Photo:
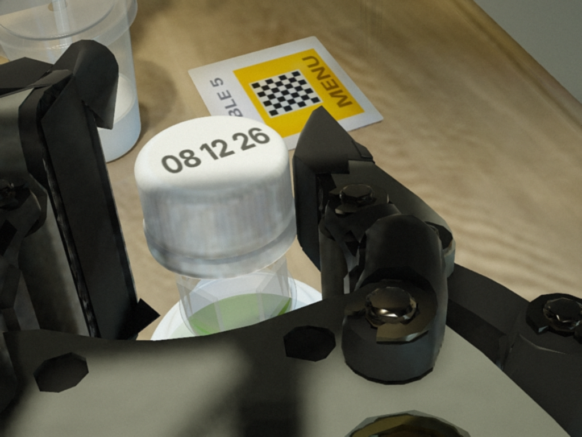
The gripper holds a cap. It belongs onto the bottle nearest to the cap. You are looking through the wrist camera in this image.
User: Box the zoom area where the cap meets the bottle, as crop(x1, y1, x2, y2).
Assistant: crop(60, 90, 310, 340)
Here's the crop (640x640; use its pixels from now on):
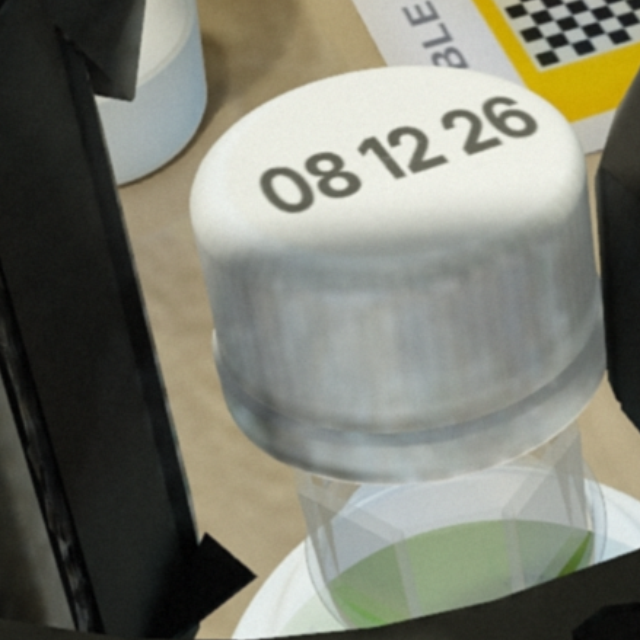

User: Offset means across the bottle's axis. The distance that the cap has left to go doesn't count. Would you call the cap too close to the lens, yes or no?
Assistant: Yes

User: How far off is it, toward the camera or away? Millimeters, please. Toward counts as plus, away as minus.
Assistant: +1.7 mm

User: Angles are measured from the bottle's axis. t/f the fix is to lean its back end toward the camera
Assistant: true

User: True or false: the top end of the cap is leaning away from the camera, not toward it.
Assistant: True
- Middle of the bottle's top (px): (430, 415)
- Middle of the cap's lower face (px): (418, 366)
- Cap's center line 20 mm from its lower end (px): (387, 167)
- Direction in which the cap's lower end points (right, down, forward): [0.06, 0.77, 0.63]
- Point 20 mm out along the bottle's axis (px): (401, 265)
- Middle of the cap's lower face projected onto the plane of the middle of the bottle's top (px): (431, 430)
